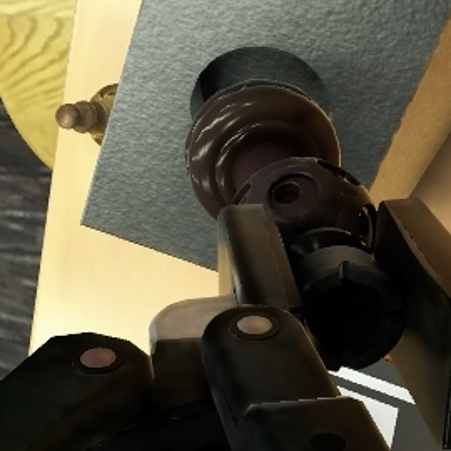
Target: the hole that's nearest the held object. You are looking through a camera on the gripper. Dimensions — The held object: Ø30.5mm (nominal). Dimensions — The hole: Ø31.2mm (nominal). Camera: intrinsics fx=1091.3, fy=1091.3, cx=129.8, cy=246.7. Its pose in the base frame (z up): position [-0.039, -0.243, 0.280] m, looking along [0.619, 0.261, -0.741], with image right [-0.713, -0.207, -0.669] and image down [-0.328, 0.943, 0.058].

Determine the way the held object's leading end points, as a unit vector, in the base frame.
[0.74, -0.12, -0.66]
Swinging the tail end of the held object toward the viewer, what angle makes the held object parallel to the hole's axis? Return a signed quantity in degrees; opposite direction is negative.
-14
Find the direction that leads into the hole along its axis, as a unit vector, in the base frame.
[0.52, -0.35, -0.78]
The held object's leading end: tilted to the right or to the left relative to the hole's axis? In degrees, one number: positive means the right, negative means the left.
-14
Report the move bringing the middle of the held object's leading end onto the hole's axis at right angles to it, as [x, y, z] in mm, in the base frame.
[1.4, 1.3, 0.3]
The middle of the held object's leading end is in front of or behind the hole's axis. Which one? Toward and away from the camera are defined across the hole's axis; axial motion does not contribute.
In front
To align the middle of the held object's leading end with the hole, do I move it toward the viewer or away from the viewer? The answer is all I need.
Away
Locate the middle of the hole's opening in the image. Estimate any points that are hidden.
(259,112)
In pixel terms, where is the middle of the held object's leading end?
(256,148)
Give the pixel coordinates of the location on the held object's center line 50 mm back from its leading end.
(306,244)
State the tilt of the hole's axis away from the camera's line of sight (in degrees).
27 degrees
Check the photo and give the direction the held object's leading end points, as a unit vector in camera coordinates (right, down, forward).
[-0.06, -0.40, 0.92]
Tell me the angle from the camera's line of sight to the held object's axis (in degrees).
21 degrees
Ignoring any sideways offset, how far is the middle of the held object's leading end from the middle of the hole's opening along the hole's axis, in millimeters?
18.6 mm
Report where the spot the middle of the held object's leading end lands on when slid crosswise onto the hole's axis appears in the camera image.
(248,152)
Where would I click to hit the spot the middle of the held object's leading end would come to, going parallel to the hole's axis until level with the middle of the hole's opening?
(267,107)
